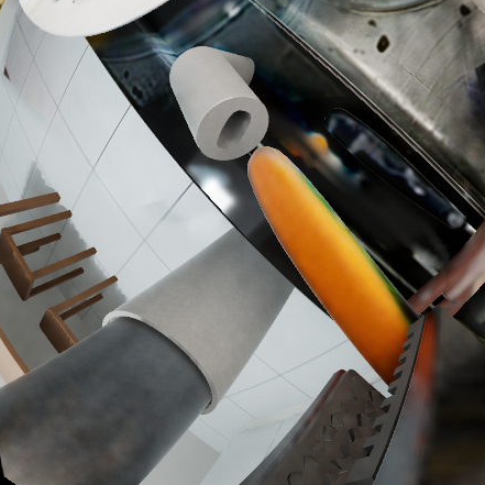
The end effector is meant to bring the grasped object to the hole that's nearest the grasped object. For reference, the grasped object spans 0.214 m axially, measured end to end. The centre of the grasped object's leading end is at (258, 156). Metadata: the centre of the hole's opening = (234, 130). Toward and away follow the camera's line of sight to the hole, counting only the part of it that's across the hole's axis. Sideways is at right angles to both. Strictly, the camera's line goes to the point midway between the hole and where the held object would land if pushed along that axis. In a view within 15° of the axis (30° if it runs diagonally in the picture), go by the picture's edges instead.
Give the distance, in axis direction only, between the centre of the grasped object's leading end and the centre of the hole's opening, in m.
0.0222 m
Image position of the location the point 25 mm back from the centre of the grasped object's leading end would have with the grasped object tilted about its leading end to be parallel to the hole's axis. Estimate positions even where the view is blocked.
(297, 213)
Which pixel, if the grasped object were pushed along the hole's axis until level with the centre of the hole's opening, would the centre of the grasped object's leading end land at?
(232, 118)
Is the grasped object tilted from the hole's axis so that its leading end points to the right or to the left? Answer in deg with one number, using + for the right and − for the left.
0.3
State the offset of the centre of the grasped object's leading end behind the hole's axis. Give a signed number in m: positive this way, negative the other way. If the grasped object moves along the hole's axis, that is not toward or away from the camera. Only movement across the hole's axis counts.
-0.0056
